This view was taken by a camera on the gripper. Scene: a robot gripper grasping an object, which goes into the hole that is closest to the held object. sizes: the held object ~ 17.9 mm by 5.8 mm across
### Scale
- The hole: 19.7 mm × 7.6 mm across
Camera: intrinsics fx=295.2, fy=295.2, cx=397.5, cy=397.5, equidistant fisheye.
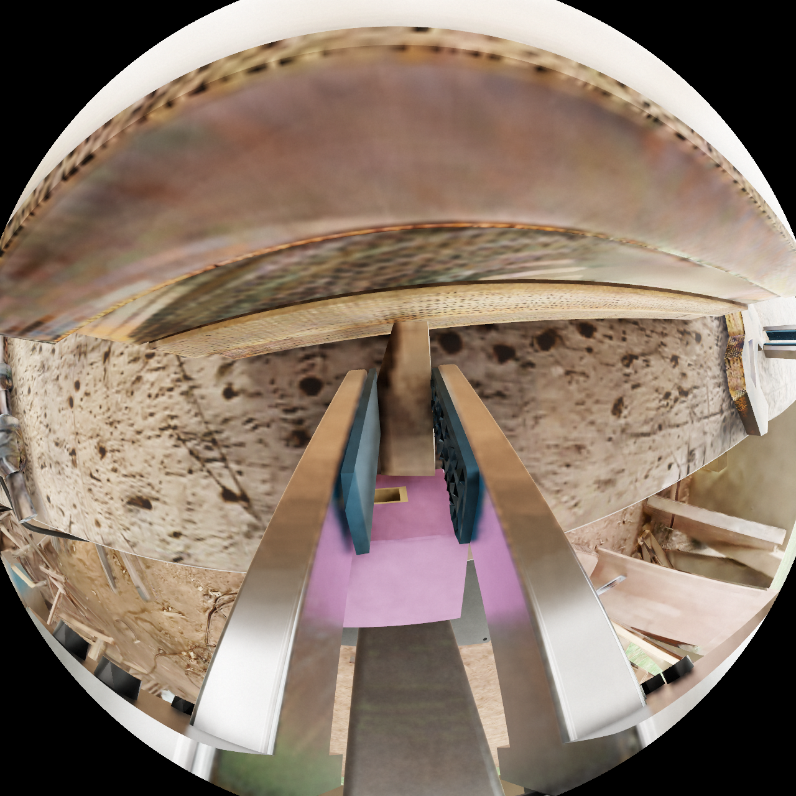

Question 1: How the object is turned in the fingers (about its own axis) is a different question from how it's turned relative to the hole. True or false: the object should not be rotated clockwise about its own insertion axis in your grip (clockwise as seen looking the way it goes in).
True
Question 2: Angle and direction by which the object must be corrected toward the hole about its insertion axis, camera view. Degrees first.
11° counterclockwise
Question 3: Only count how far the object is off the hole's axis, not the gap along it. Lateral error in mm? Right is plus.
13.7 mm
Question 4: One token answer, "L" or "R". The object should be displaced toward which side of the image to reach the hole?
L
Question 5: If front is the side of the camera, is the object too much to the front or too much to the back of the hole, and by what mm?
Too much to the back, 5.5 mm.
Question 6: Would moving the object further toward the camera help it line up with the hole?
Yes
